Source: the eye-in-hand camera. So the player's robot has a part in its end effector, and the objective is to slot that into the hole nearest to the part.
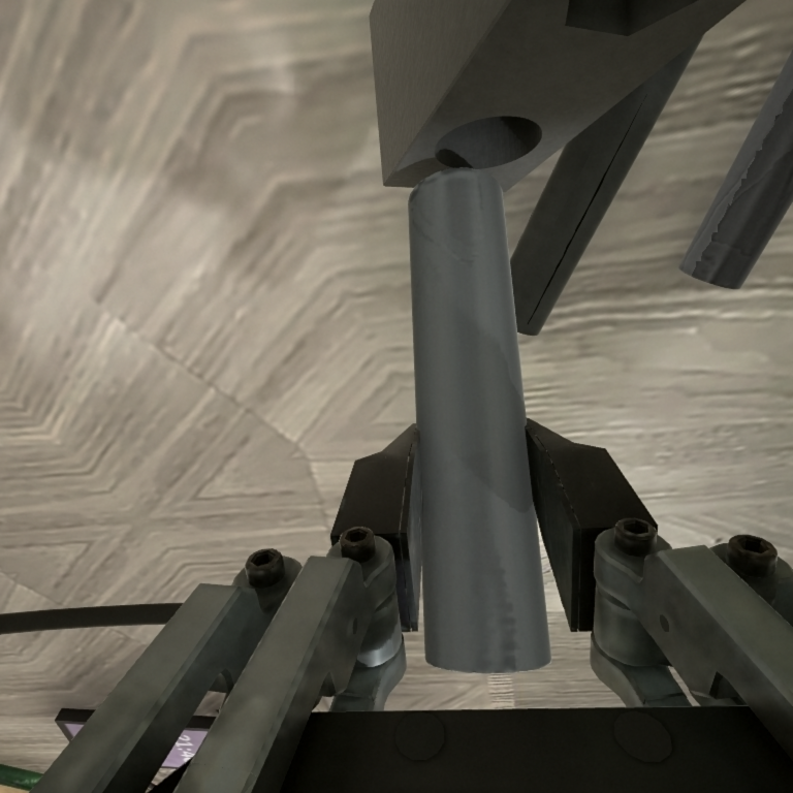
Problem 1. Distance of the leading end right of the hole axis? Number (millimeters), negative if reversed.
-10.4
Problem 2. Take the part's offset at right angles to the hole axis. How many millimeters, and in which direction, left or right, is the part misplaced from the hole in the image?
10.4 mm, left
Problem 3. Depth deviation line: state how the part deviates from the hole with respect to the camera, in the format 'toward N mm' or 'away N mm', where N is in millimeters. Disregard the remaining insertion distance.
away 9.6 mm
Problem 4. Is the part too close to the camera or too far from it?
Too far
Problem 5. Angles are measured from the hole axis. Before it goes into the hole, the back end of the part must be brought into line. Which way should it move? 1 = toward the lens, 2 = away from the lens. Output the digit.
2
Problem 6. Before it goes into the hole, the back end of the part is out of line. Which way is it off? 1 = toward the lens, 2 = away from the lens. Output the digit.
1
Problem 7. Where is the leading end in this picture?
(454, 200)
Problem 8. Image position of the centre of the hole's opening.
(487, 145)
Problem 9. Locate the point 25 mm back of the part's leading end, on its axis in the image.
(460, 274)
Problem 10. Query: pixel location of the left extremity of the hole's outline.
(434, 154)
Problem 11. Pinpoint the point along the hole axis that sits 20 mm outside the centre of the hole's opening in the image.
(493, 217)
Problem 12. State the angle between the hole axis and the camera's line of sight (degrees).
65
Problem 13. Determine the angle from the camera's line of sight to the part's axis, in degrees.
52
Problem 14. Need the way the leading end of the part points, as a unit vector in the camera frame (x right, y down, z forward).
[-0.03, -0.95, 0.30]
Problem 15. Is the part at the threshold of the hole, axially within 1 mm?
No
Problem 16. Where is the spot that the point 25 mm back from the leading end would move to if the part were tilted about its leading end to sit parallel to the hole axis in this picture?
(461, 284)
